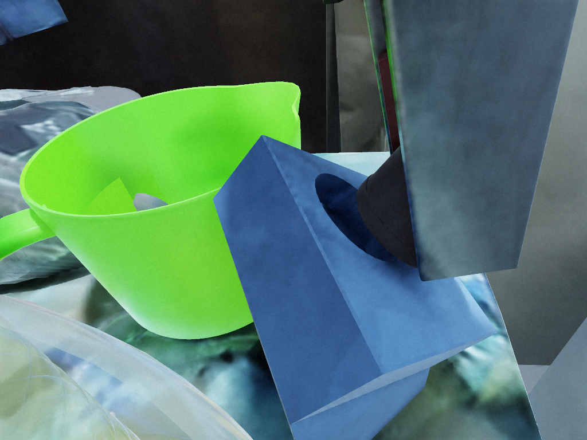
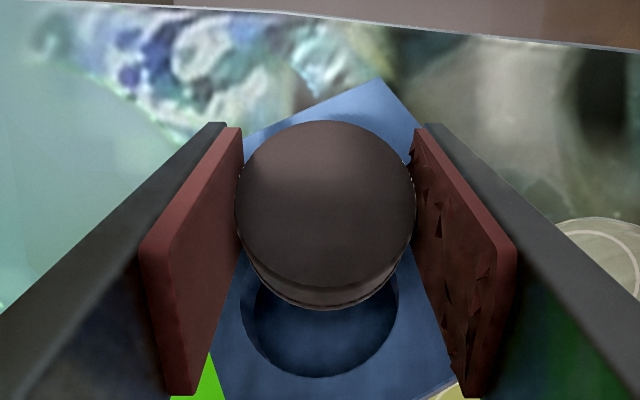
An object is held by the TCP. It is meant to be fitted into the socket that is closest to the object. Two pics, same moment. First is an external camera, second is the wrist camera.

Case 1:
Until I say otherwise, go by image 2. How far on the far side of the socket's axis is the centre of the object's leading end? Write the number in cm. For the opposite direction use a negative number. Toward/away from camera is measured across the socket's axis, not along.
1.0

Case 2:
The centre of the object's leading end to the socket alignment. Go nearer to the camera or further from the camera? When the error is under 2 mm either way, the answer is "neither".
Nearer

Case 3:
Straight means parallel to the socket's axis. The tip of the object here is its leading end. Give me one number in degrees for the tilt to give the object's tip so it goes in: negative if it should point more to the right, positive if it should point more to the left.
-4.1°

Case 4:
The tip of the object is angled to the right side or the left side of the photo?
It is angled to the left side.

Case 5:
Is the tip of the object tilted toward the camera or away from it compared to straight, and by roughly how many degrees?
Away from the camera, 9.5°

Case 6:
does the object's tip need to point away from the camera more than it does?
no
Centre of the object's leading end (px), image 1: [400, 223]
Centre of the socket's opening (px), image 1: [358, 214]
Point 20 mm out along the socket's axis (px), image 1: [408, 169]
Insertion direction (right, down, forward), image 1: [-0.61, 0.62, 0.49]
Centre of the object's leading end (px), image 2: [324, 231]
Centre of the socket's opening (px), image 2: [318, 292]
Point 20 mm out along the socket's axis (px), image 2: [304, 256]
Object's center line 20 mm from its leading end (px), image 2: [325, 195]
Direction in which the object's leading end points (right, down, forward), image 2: [0.00, 0.38, 0.93]
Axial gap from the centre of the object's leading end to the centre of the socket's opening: 0.6 cm
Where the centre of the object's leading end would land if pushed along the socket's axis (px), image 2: [327, 243]
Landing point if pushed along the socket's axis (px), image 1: [384, 235]
